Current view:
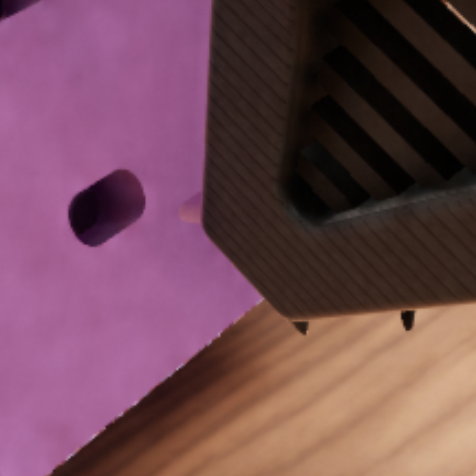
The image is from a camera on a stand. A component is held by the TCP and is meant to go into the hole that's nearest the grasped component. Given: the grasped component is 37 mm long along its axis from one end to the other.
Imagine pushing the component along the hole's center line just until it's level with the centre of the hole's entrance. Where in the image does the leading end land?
(124, 212)
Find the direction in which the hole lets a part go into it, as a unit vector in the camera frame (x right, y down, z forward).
[-0.57, 0.06, 0.82]
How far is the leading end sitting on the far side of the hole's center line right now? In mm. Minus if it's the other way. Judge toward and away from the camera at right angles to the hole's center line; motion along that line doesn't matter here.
3
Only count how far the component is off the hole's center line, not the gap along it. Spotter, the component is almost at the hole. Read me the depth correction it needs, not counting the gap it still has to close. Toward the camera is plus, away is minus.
+3 mm
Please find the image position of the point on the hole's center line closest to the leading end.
(183, 193)
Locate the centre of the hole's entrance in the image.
(107, 207)
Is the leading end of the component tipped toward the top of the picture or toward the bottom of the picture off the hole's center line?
up
